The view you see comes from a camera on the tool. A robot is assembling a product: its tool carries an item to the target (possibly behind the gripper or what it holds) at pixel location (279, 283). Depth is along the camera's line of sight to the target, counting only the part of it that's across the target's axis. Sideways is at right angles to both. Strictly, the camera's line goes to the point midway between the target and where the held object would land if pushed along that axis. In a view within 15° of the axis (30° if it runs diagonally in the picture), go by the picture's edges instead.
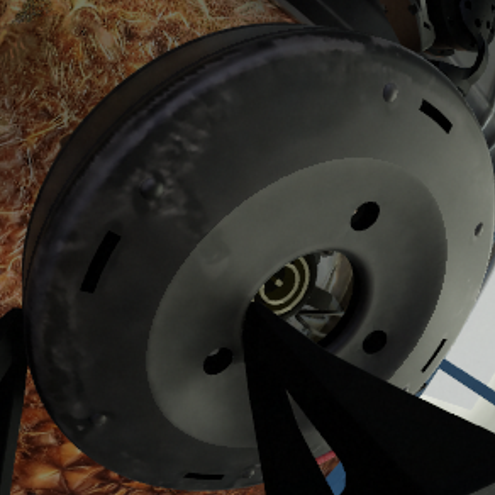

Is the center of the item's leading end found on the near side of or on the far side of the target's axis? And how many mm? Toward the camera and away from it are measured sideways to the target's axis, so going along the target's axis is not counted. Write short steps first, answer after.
Leading end at (273, 276), target at (279, 283)
Gap along the axis ≈ 13.4 mm
Pushed straight on, it lands at (255, 262)
Its miss has a component of 31.7 px to the near side
Scale that way ≈ 2.24 px/mm
Offset = 31.7 / 2.24 = 14.2 mm
So: 14.2 mm to the near side
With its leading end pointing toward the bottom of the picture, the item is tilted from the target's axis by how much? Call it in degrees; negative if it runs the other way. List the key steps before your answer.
Leading end at (273, 276)
30 mm back along its center line: (320, 330)
If it were straight, that would be at (327, 316)
The difference has a component of 15.1 px toward the bottom of the picture
At about 3.82 px/mm, that's 15.1 / 3.82 = 4.0 mm
Its tail end leans asin(4.0 / 30) = 8° that way, so its leading end points toward the top of the picture
So: -8
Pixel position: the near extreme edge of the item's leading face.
(74, 128)
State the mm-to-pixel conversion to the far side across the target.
2.1
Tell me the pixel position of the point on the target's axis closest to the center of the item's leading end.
(298, 297)
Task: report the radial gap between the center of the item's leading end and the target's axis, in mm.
14.2
